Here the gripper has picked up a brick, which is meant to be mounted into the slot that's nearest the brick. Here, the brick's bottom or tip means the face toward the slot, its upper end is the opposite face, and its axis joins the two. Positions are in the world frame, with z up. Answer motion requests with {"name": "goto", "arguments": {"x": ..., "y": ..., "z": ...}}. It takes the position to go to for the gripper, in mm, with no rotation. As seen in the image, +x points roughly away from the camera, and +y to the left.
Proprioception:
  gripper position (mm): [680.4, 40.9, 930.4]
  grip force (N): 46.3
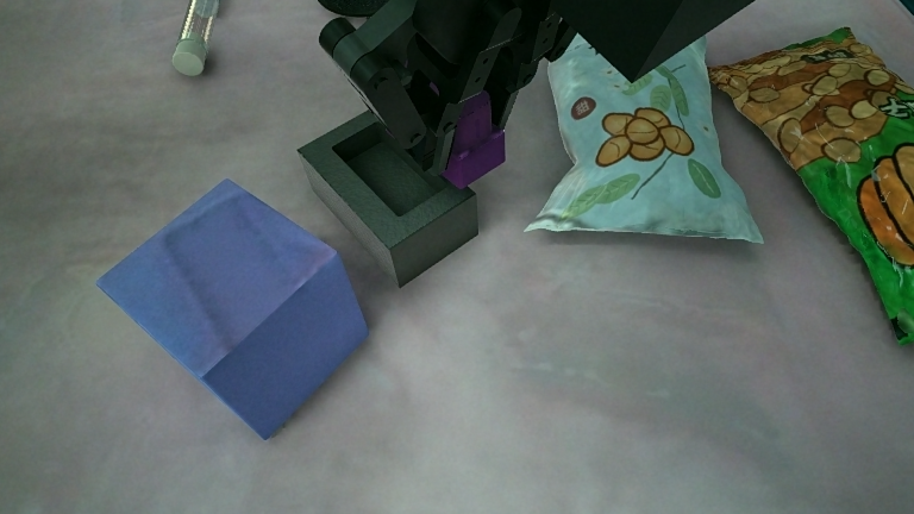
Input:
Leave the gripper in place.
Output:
{"name": "goto", "arguments": {"x": 680.4, "y": 40.9, "z": 930.4}}
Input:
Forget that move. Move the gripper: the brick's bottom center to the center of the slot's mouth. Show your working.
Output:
Now at [680.4, 40.9, 930.4]
Move by [-5.3, 30.0, -6.3]
x: 680.4 - 5.3 = 675.1
y: 40.9 + 30.0 = 70.9
z: 930.4 - 6.3 = 924.1
So: {"name": "goto", "arguments": {"x": 675.1, "y": 70.9, "z": 924.1}}
